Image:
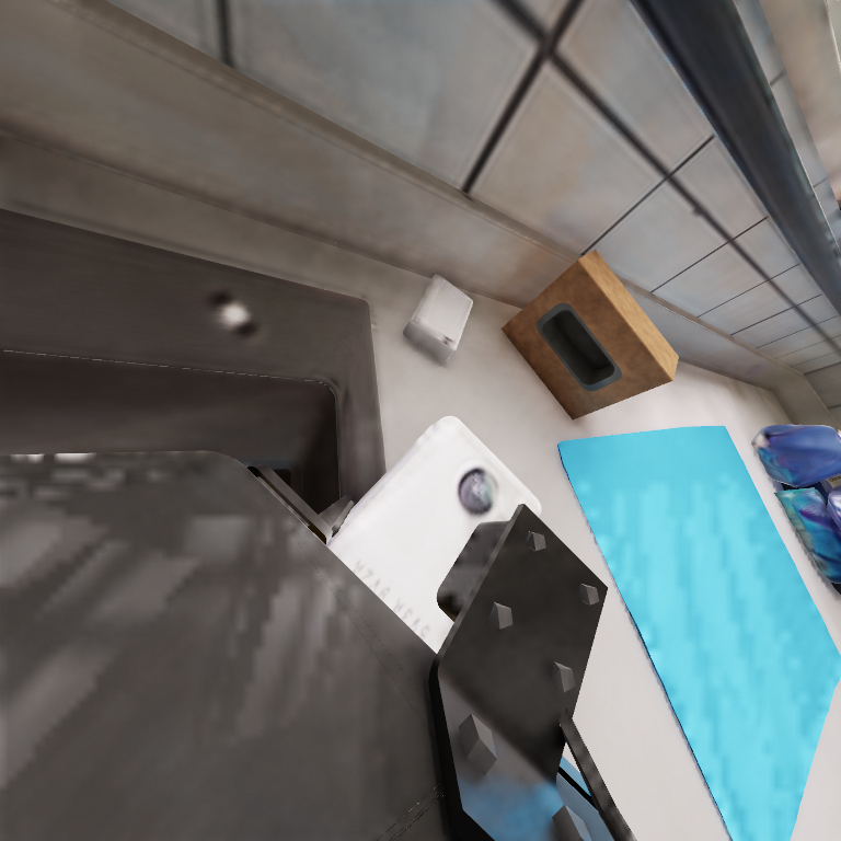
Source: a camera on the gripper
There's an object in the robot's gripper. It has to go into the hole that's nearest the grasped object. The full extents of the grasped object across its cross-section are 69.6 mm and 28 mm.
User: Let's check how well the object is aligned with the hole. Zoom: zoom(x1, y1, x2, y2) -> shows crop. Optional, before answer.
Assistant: zoom(310, 260, 720, 670)
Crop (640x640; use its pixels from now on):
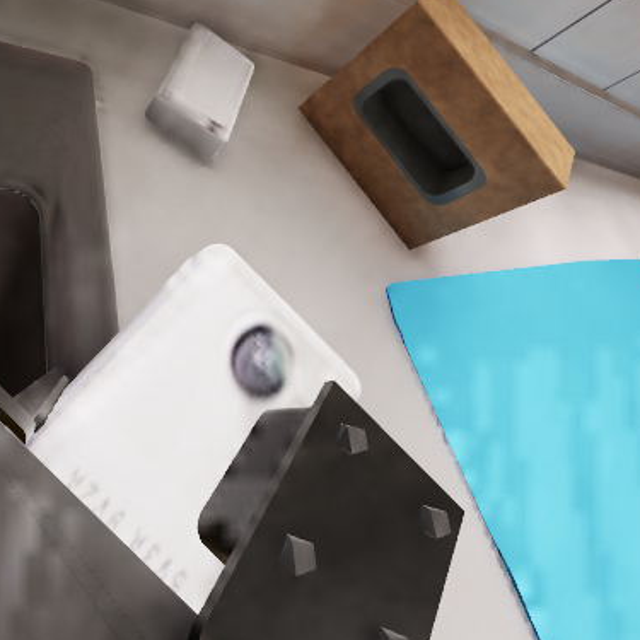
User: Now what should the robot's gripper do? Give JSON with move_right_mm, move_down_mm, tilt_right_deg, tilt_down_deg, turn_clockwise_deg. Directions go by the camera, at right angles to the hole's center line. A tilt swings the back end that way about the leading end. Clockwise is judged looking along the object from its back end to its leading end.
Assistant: {"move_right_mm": -2.3, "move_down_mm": -0.7, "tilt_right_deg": 4, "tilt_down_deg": -16, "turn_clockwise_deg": 2}
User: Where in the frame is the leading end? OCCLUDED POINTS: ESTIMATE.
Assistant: (279, 312)
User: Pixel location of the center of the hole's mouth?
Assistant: (416, 139)
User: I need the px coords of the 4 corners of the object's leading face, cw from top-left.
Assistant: (204, 253), (227, 238), (365, 378), (324, 375)
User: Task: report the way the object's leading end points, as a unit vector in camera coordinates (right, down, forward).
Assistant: [0.66, -0.67, 0.35]
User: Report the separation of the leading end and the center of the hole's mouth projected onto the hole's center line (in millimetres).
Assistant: 161.3 mm
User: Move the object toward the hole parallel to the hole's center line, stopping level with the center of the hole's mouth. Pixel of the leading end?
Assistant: (420, 141)
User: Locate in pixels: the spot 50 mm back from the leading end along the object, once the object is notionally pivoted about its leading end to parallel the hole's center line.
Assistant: (191, 420)
